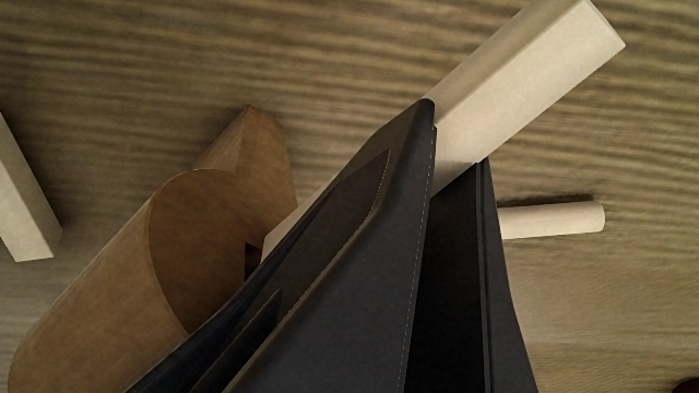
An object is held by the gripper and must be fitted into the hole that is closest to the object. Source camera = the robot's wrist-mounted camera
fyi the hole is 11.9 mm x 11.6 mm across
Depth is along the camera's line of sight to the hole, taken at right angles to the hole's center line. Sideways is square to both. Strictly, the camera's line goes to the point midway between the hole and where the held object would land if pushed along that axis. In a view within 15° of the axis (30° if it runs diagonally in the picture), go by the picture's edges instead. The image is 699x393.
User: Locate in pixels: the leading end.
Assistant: (282, 269)
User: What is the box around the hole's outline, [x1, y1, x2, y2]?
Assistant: [244, 241, 296, 315]
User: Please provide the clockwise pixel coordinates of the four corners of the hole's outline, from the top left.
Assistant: (245, 241), (293, 266), (296, 315), (244, 290)
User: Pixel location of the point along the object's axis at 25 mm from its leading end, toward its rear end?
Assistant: (378, 188)
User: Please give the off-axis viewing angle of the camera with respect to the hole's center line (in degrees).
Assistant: 54
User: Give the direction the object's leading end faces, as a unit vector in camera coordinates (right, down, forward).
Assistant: [-0.68, 0.58, 0.43]
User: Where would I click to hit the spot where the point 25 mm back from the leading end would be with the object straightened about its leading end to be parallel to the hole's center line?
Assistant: (377, 188)
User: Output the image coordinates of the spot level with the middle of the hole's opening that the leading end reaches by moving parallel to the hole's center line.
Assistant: (275, 275)
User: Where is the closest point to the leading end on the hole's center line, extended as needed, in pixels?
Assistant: (278, 271)
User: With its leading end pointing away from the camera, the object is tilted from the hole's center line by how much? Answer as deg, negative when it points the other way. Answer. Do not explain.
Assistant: -1
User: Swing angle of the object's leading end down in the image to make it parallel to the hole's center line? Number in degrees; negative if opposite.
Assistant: 1
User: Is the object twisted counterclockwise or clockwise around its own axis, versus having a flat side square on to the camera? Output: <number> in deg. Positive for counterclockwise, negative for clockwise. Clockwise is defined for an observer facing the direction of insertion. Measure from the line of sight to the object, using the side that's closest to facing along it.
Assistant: 28
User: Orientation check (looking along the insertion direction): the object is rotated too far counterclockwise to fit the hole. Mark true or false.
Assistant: False
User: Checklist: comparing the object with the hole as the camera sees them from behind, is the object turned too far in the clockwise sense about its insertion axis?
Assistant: Yes
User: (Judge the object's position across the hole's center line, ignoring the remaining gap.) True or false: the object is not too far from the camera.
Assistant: False
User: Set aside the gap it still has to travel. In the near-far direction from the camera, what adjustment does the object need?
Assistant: Move it nearer the camera.
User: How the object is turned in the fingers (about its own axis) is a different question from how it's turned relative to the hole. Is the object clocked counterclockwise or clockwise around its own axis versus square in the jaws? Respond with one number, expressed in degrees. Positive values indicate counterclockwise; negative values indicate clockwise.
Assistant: -1
